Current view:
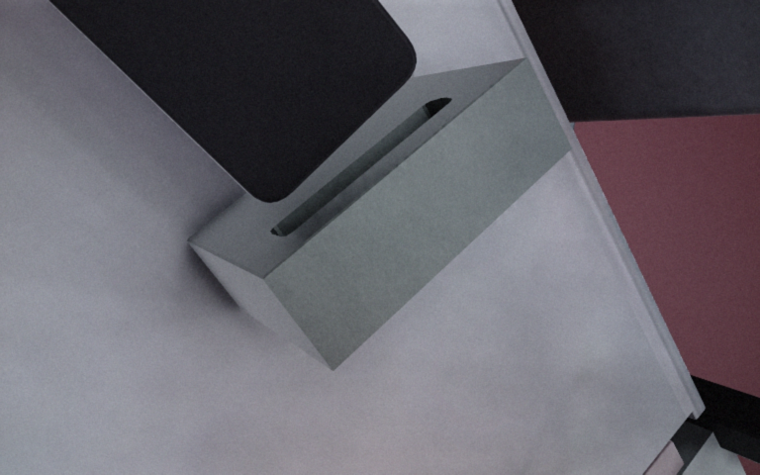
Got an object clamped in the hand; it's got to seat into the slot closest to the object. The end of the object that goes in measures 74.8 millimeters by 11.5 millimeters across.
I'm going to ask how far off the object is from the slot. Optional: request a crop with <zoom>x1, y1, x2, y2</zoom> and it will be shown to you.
<zoom>190, 0, 580, 390</zoom>
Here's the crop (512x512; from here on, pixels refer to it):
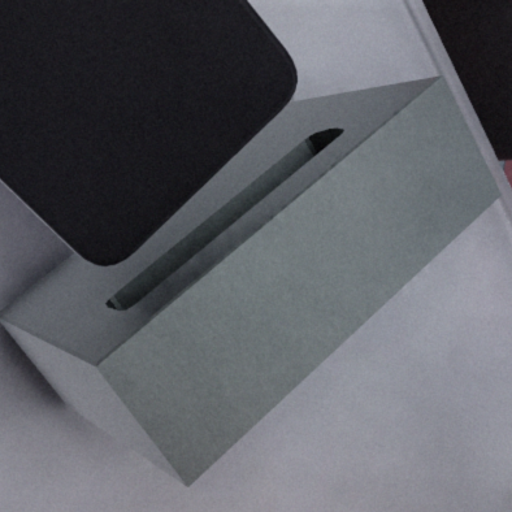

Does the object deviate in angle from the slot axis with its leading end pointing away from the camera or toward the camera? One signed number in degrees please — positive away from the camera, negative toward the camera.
2

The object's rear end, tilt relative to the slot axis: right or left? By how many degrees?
Left, 10°

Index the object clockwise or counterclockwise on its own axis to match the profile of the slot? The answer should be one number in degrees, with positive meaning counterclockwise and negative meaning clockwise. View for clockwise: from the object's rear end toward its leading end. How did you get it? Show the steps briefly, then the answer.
Across its leading end, its midline runs from (117, 265) to (295, 92)
Matched to the slot, that would run from (126, 271) to (281, 93)
So it's rolled about 15° clockwise
So: 15

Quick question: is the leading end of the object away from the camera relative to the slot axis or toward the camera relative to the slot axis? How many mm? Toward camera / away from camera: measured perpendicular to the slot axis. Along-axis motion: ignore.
0.0 mm

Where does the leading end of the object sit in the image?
(206, 179)

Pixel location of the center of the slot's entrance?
(228, 213)

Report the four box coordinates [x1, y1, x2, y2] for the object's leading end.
[114, 91, 302, 270]

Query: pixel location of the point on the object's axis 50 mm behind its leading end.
(68, 28)

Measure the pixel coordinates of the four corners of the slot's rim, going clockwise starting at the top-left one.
(101, 305), (316, 130), (350, 126), (125, 312)

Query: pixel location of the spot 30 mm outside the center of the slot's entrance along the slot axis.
(167, 117)

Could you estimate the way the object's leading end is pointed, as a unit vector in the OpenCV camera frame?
[0.64, 0.65, 0.41]

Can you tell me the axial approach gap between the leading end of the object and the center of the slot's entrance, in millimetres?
11.0 mm

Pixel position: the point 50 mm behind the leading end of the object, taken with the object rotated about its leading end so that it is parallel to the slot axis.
(96, 6)

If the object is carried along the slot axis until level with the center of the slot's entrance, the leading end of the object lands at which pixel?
(228, 213)
